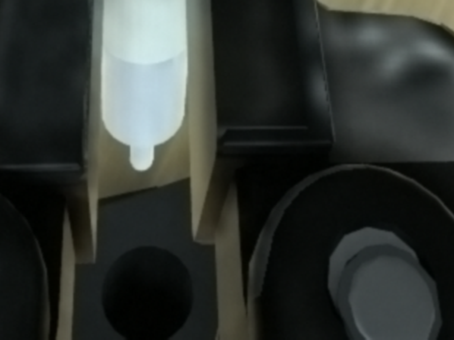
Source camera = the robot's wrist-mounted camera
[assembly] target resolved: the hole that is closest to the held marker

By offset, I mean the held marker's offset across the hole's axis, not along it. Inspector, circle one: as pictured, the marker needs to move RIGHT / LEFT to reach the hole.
Right
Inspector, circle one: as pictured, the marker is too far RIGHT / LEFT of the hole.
Left
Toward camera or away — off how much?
2.5 mm away from the camera.
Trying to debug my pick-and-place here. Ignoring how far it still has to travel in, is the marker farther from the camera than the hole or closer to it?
Farther
